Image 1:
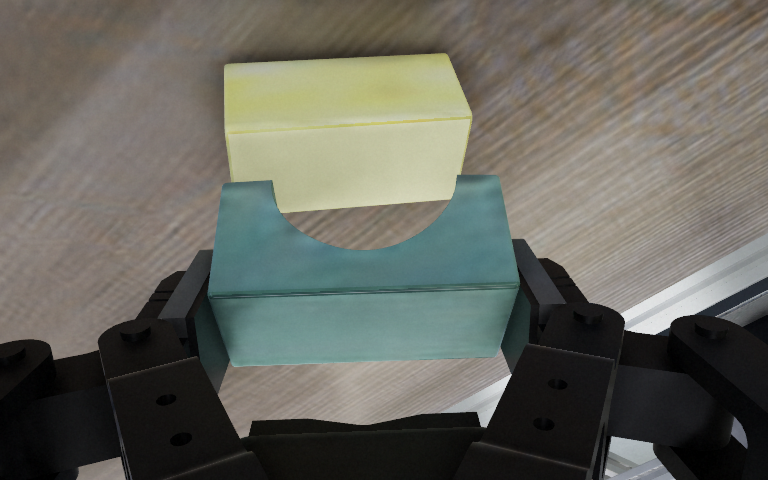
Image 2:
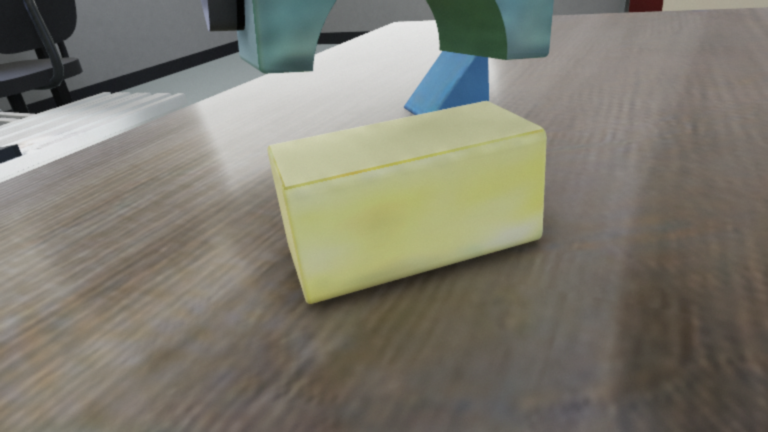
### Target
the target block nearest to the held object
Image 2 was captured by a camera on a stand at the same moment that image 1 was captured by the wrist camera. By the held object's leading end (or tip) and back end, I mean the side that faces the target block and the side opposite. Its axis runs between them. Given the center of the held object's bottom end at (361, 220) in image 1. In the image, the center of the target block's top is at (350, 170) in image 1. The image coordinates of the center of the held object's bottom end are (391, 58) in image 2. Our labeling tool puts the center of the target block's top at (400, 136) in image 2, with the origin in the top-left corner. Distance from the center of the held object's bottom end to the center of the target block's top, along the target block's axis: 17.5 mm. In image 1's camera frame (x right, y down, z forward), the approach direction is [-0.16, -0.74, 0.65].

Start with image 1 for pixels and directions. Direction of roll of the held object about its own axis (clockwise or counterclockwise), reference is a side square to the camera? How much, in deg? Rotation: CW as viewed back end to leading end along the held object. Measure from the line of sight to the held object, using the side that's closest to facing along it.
0°
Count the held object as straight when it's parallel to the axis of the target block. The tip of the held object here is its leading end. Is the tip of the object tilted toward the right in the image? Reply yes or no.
yes
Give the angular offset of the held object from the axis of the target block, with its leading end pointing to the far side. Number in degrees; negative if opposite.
-3
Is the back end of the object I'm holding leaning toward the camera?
No.
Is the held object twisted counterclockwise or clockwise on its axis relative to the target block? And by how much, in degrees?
Counterclockwise, 3°
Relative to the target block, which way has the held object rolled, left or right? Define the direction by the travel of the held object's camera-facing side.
Left
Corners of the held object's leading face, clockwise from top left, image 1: (219, 180), (499, 172), (482, 254), (242, 261)
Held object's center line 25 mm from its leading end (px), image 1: (363, 311)
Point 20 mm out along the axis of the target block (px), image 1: (361, 227)
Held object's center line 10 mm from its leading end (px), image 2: (391, 9)
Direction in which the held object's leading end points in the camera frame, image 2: [0.02, 0.93, 0.37]
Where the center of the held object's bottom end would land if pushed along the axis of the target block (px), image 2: (399, 136)
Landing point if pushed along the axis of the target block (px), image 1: (352, 170)
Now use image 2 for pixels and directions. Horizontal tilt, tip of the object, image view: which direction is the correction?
Right
